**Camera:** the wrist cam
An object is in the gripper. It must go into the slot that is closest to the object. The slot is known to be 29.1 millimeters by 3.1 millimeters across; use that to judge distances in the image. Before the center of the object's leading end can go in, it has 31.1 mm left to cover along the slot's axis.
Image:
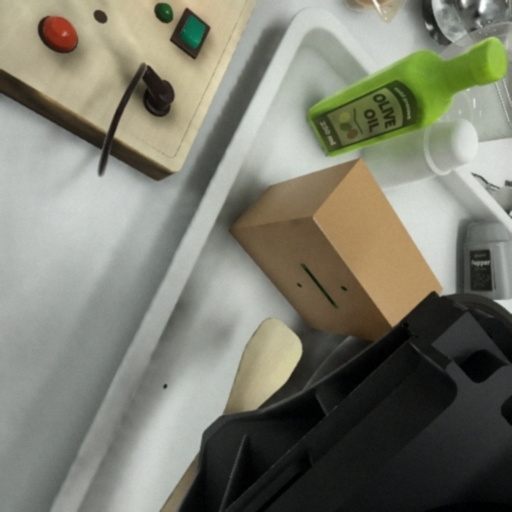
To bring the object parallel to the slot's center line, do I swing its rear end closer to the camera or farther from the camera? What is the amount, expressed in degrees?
farther, 6 deg
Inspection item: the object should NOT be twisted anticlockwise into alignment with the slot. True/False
True
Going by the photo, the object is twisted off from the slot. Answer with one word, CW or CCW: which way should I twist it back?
CW
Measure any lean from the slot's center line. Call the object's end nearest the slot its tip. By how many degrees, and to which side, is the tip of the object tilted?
4° to the left
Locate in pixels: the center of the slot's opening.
(320, 286)
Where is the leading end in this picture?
(288, 328)
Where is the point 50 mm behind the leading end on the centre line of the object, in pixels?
(234, 413)
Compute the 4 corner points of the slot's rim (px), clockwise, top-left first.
(303, 268), (307, 268), (335, 304), (331, 304)
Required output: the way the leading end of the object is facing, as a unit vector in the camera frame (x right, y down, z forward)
[0.54, -0.69, 0.49]
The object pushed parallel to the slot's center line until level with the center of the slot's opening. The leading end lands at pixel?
(320, 284)
